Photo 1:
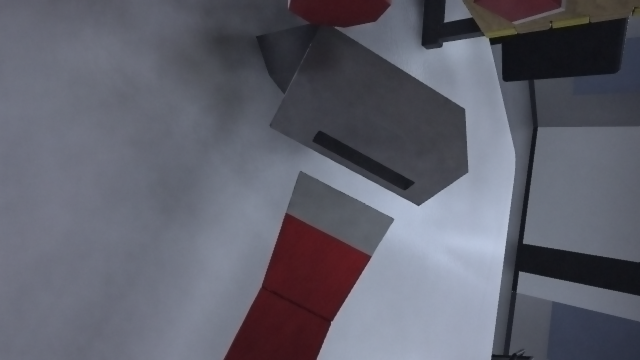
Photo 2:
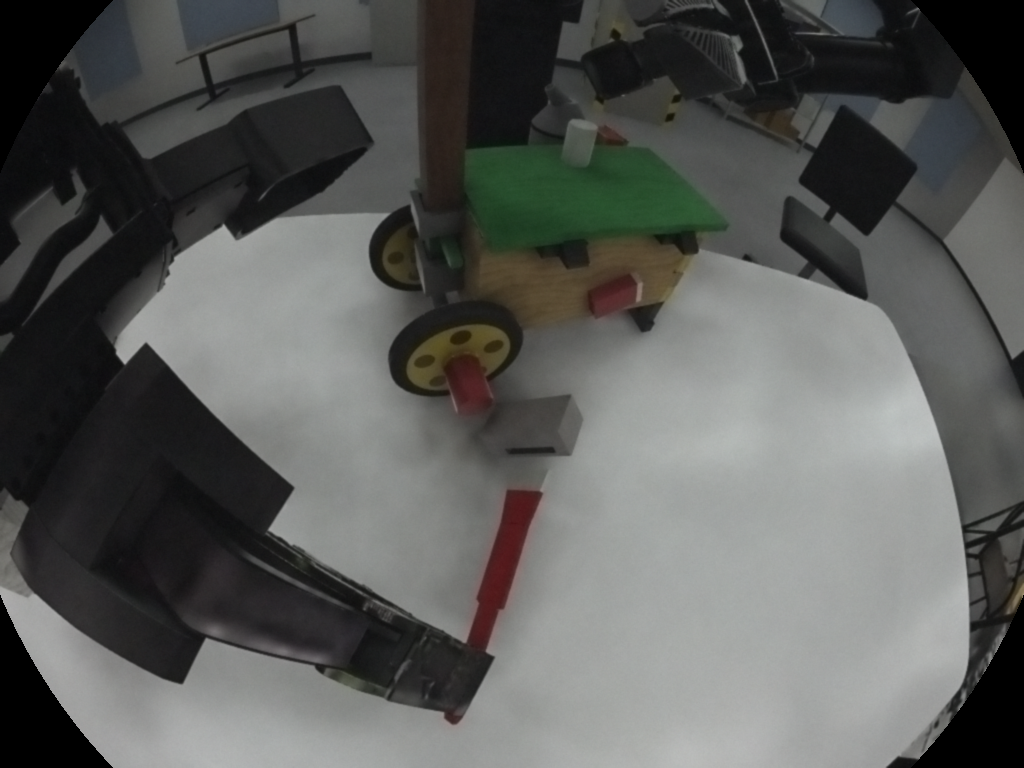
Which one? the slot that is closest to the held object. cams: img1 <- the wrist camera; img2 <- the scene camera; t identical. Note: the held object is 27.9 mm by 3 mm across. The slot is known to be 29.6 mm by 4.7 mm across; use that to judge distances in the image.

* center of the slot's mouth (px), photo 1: (364, 162)
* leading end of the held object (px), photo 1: (346, 196)
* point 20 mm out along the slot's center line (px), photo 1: (351, 224)
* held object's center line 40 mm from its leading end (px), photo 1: (275, 348)
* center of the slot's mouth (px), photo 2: (529, 450)
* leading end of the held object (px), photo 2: (530, 470)
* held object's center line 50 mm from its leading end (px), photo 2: (503, 561)
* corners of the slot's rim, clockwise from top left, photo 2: (504, 448), (553, 446), (556, 452), (508, 454)
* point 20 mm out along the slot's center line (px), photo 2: (516, 480)
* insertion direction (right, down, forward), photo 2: [0.35, -0.64, 0.68]
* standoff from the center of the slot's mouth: 7.4 mm
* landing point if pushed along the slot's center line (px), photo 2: (535, 459)
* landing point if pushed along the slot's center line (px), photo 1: (351, 175)
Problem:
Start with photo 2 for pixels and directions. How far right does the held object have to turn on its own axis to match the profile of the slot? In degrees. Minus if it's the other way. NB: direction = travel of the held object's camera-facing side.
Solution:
+10
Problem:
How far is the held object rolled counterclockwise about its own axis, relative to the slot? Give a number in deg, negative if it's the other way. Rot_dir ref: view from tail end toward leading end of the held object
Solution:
+10
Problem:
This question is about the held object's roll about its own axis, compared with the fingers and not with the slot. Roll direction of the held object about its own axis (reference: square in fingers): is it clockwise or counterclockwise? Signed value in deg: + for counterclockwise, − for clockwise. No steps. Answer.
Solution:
+8
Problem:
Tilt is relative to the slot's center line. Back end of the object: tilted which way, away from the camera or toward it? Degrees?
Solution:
Away from the camera, 16°
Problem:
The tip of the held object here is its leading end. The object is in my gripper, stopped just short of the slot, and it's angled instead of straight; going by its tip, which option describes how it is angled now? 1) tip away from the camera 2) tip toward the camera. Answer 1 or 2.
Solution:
2
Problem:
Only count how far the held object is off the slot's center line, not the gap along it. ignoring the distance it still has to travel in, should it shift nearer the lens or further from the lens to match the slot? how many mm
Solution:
nearer the lens, 5.5 mm
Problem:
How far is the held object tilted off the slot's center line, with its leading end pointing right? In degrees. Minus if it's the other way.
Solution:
-6
